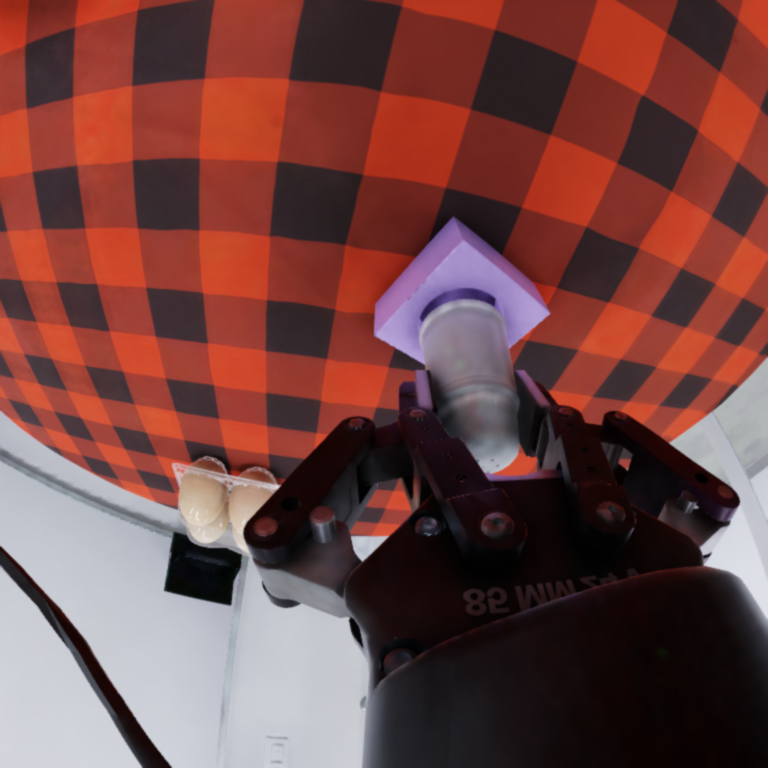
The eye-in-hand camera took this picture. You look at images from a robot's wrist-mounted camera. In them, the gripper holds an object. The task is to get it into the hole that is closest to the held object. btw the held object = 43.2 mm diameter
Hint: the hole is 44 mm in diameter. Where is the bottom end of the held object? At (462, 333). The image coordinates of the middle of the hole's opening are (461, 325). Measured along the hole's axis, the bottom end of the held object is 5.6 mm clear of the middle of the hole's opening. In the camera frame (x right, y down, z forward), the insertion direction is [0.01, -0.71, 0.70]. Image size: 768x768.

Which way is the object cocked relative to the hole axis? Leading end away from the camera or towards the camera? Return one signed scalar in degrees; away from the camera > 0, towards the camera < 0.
-4

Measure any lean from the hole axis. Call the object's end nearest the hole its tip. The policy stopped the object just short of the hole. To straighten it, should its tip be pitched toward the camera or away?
Its tip should be pitched away from the camera.

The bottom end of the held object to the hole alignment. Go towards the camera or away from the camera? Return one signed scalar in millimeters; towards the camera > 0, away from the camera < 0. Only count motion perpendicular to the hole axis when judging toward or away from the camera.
0.3

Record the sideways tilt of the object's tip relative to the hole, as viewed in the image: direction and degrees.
Right, 2°

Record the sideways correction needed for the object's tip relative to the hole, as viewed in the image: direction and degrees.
Left, 2°
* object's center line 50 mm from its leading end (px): (476, 417)
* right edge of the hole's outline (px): (504, 315)
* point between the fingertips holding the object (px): (469, 387)
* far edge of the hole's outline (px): (469, 357)
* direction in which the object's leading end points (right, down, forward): [0.02, -0.76, 0.64]
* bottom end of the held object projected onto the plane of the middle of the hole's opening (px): (461, 326)
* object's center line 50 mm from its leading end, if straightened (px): (480, 411)
